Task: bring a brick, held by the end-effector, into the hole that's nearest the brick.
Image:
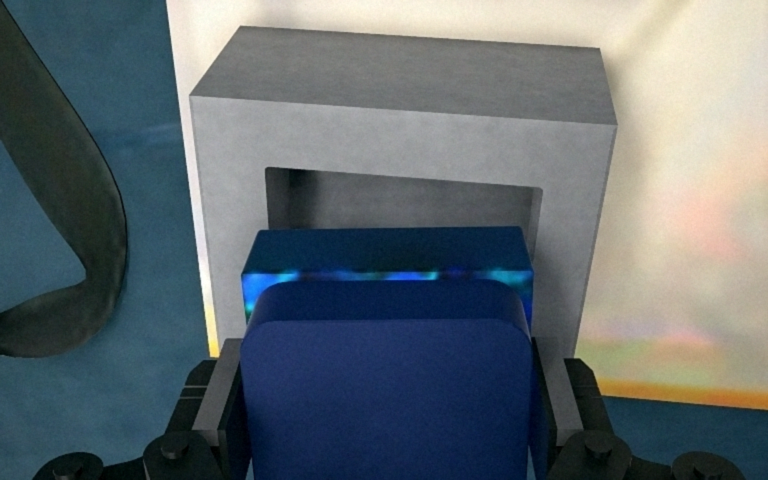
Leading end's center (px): (392, 339)
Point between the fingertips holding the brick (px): (391, 373)
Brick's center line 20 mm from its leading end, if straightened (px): (382, 394)
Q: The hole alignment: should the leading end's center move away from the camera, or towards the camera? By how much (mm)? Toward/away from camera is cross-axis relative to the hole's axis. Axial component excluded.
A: 10 mm towards
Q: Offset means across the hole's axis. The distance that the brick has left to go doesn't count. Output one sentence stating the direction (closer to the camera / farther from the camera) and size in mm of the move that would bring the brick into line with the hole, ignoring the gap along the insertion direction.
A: Move it 10 mm closer to the camera.
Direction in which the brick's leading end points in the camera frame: [0.03, -0.42, 0.91]
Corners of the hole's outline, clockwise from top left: (264, 166), (543, 187), (514, 394), (278, 371)
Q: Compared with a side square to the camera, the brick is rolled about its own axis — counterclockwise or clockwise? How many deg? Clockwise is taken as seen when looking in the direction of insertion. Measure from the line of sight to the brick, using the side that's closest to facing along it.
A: 3° counterclockwise
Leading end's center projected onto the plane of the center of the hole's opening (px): (395, 320)
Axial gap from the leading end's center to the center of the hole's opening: 8 mm
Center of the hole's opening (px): (398, 288)
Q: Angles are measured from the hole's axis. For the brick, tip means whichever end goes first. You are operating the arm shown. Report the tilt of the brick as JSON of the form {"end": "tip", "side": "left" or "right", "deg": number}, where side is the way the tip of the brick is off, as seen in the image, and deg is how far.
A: {"end": "tip", "side": "left", "deg": 4}
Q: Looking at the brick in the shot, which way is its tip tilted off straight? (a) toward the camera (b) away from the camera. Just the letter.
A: b
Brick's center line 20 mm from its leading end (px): (390, 384)
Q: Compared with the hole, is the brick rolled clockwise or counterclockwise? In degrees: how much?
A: 3° counterclockwise
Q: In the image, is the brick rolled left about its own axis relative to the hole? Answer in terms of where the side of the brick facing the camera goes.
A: Yes
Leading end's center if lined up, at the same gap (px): (394, 307)
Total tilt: 10°
